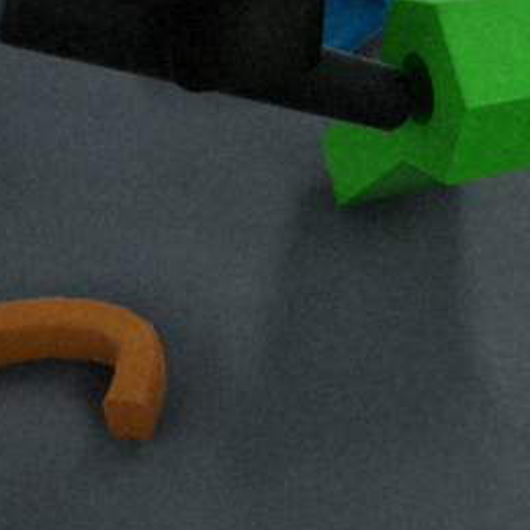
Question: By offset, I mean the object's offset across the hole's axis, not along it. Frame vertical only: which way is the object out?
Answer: Toward the bottom
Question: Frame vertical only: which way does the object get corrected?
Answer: Toward the top
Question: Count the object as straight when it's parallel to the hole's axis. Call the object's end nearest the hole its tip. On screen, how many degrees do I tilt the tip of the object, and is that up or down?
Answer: 20°, up
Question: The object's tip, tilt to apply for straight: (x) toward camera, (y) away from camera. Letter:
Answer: x
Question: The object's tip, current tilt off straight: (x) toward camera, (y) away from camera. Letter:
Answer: y
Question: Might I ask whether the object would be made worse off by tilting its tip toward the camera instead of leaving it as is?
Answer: No
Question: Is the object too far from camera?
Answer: Yes
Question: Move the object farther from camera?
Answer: No
